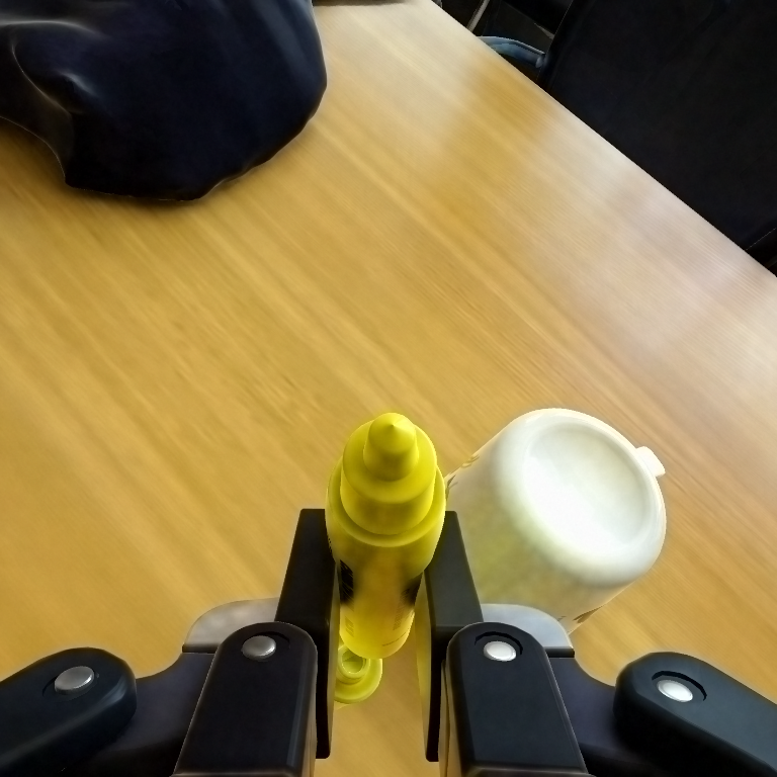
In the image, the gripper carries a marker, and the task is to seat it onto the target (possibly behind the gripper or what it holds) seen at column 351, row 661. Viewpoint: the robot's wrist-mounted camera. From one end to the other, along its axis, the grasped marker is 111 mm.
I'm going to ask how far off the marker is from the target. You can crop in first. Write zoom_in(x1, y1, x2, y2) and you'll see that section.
zoom_in(300, 560, 450, 710)
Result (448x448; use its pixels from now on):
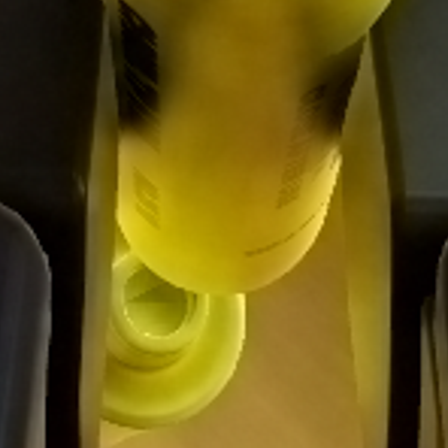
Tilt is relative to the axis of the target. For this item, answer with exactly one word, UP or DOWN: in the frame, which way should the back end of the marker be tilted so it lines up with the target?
UP
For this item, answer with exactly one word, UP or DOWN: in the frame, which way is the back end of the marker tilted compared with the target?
DOWN
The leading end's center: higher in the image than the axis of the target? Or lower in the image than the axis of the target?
Higher
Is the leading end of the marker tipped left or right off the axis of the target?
Right
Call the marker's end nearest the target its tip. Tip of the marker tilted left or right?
Right
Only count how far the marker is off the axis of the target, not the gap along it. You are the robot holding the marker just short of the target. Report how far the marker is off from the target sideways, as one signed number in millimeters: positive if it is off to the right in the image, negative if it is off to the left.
+2.9 mm
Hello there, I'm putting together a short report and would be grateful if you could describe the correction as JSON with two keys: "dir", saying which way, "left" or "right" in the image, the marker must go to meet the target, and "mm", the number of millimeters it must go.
{"dir": "left", "mm": 2.9}
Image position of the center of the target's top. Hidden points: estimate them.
(153, 302)
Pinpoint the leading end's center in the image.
(220, 182)
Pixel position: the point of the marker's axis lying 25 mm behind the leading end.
(227, 116)
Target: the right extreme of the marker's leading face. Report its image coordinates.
(328, 185)
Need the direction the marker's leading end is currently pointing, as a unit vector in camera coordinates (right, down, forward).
[-0.04, 0.50, 0.87]
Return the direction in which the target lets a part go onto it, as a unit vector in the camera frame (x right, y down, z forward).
[-0.29, 0.54, 0.79]
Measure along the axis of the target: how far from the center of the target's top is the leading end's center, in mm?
10.4 mm
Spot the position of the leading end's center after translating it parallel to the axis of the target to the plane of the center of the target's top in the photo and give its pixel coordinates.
(188, 213)
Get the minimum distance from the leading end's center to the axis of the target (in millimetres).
8.2 mm
